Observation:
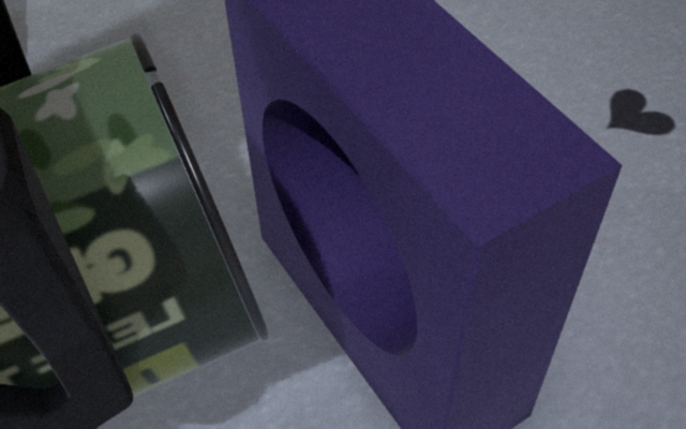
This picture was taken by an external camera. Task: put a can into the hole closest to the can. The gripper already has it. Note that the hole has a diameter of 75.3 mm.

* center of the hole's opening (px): (333, 229)
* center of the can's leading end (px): (206, 187)
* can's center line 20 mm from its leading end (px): (121, 222)
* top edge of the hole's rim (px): (269, 101)
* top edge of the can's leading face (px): (139, 33)
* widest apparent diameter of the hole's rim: 285 px
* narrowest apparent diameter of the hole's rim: 87 px
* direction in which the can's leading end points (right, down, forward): [0.91, -0.39, 0.14]
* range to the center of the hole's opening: 22.3 cm
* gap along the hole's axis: 0.030 m
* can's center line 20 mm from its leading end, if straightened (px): (123, 226)
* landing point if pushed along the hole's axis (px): (319, 133)

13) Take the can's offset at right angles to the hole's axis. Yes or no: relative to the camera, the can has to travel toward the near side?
No

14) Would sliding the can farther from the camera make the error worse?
No

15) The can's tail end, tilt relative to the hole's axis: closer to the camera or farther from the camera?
farther

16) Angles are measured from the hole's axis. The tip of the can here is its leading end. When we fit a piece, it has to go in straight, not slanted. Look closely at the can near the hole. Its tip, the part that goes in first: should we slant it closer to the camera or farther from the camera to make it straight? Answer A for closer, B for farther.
B
